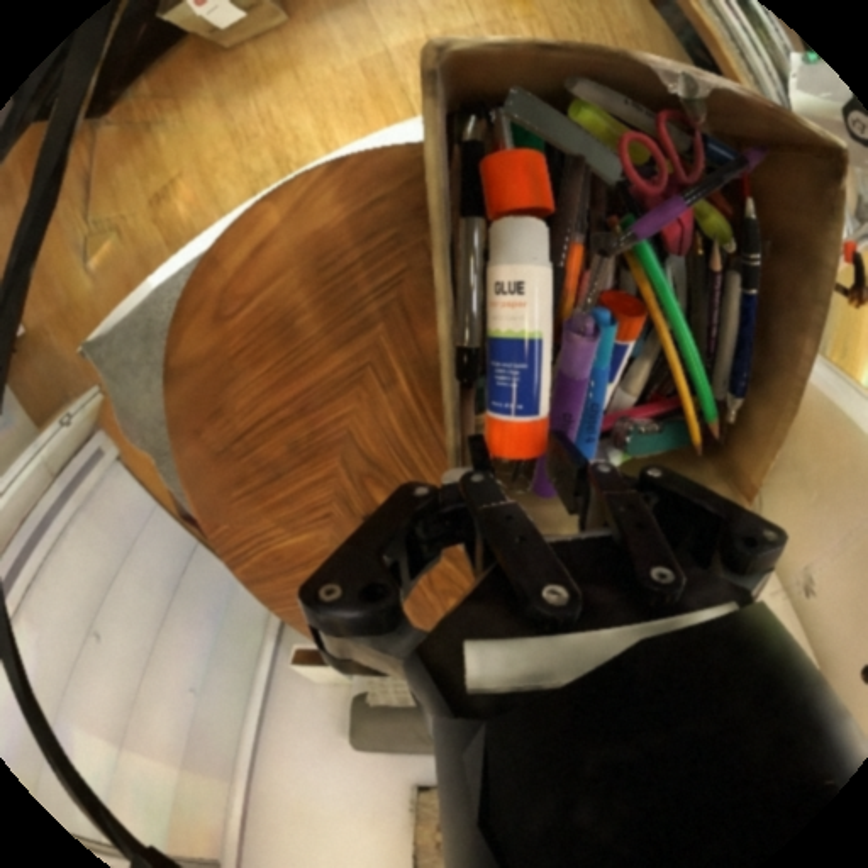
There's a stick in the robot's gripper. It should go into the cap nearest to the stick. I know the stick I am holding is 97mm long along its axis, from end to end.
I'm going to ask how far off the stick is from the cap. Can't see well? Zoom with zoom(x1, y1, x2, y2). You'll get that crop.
zoom(370, 150, 680, 460)
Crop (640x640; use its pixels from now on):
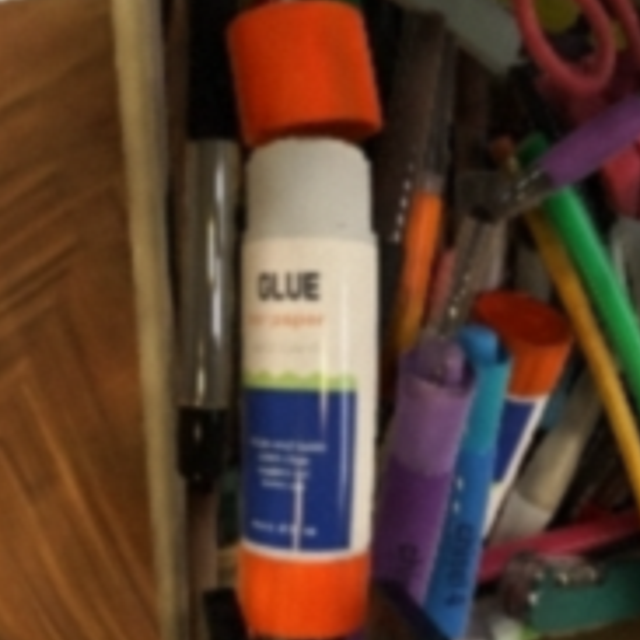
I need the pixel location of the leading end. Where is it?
(306, 151)
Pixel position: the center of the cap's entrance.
(313, 135)
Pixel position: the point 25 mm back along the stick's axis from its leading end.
(311, 271)
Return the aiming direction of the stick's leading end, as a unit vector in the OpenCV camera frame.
[-0.03, -0.96, -0.27]
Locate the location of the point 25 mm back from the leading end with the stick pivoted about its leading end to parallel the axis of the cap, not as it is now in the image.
(326, 272)
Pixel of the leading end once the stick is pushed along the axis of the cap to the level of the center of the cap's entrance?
(304, 137)
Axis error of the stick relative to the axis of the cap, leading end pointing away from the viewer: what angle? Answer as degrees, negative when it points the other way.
5
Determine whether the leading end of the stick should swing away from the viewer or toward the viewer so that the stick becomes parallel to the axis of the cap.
Toward
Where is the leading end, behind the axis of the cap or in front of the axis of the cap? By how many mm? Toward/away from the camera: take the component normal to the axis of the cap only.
Can't tell exactly from this view: probably between 10.0 mm in front and 4.0 mm behind. A closer look or another angle would help.
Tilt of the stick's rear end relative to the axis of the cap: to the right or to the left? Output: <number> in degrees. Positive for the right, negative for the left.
-6
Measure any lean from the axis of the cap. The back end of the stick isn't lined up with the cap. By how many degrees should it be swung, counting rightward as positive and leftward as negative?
+6°
